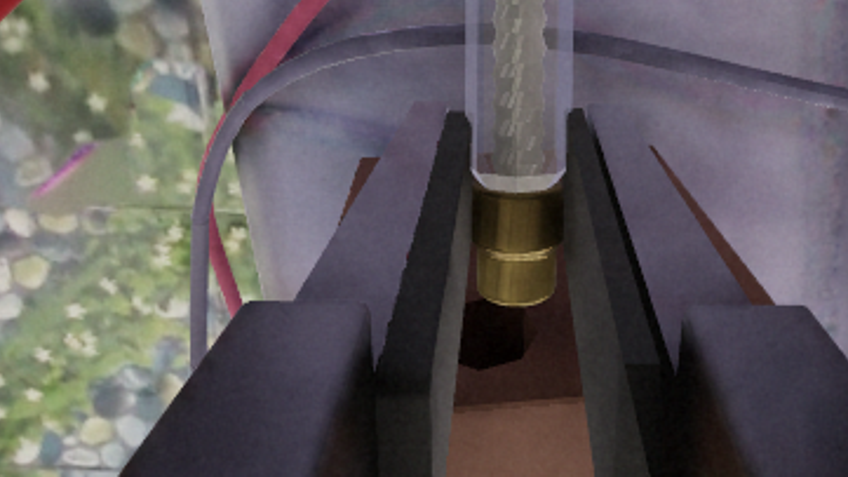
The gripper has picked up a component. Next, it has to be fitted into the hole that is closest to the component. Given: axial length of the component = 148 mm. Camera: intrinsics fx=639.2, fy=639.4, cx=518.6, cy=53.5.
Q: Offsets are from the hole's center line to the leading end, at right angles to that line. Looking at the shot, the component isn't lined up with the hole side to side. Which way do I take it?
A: Left
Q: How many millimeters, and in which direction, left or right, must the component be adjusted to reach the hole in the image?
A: 3.9 mm, left
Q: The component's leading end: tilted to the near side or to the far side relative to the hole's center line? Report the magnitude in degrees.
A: 10 degrees to the near side
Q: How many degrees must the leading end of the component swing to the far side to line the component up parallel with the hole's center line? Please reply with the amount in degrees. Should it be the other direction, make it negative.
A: 10
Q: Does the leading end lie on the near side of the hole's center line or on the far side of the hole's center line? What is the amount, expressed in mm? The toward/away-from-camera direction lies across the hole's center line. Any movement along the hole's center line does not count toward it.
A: 4.8 mm to the near side
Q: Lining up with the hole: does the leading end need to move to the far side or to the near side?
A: far side
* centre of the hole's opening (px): (484, 331)
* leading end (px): (516, 294)
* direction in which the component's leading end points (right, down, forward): [-0.01, 1.00, 0.07]
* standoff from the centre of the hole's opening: 8.6 mm
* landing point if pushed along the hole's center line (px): (516, 356)
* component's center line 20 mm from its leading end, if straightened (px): (515, 134)
